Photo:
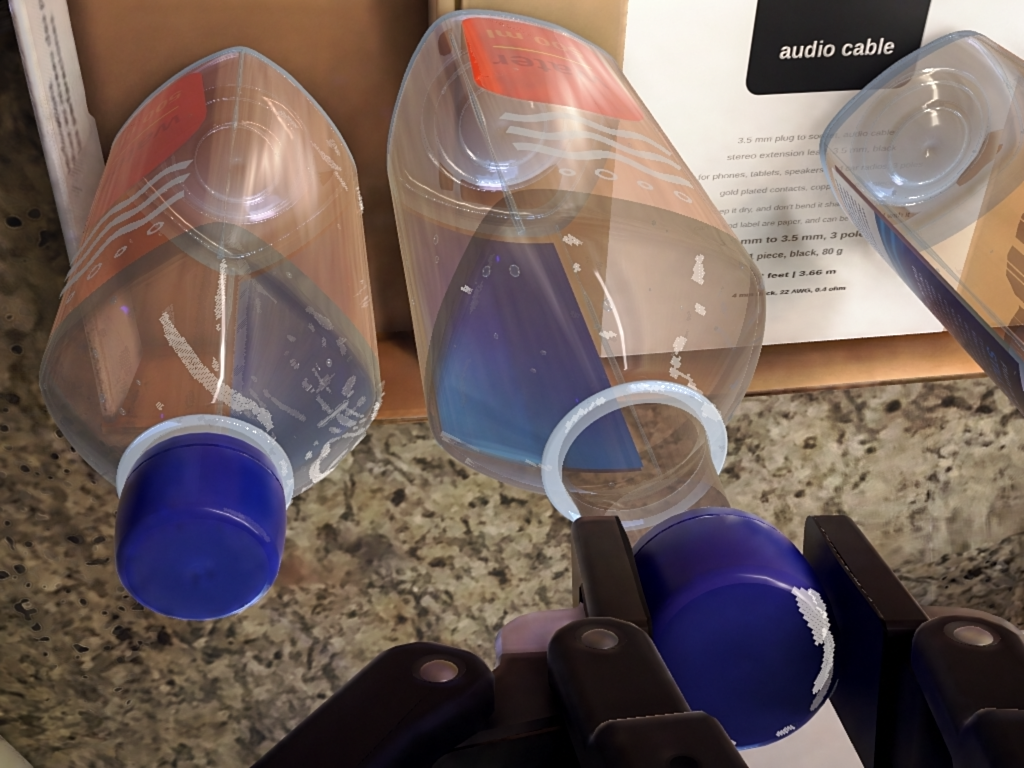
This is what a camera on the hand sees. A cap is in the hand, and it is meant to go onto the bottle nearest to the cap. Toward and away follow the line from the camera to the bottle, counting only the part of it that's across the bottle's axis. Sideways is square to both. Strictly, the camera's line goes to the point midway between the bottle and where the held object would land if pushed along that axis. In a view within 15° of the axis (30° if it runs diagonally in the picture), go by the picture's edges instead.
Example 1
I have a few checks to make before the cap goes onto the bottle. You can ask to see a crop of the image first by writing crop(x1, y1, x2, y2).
crop(470, 308, 930, 768)
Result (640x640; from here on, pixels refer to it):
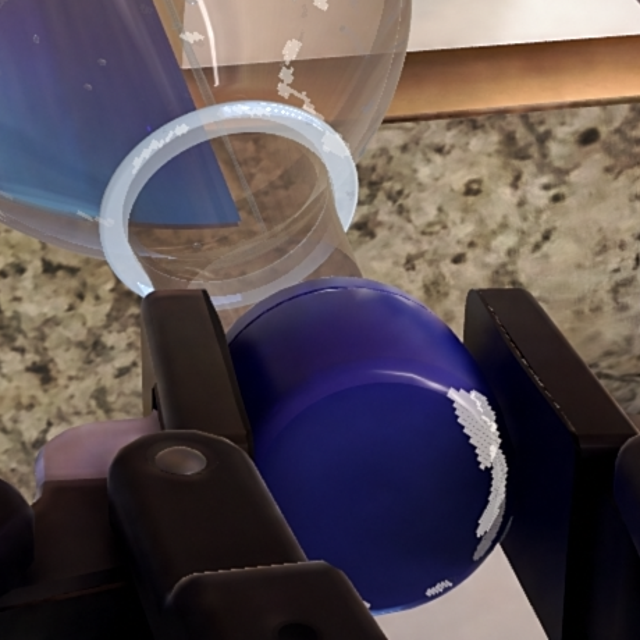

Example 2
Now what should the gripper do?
Tilt the cap's tail end 22 degrees to the far side, pivoting on its leading end. Shift the cap 3 mm left and 3 mm to the near side. Then push it straight on.
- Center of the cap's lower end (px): (331, 397)
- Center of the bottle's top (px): (269, 313)
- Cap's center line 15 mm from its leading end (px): (362, 464)
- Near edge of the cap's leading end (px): (284, 282)
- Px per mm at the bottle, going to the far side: 6.0
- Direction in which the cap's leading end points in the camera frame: [-0.03, -0.26, 0.96]
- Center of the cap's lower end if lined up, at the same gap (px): (299, 388)
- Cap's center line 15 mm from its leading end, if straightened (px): (376, 504)
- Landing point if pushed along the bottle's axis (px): (300, 322)
